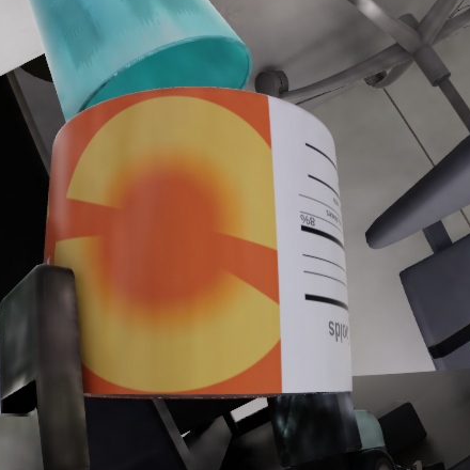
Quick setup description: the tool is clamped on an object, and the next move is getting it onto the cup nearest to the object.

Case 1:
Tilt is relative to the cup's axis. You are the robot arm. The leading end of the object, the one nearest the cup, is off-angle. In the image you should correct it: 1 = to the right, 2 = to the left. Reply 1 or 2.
2
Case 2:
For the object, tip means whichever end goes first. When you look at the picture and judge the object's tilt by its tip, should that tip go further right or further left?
The tip should go further left.
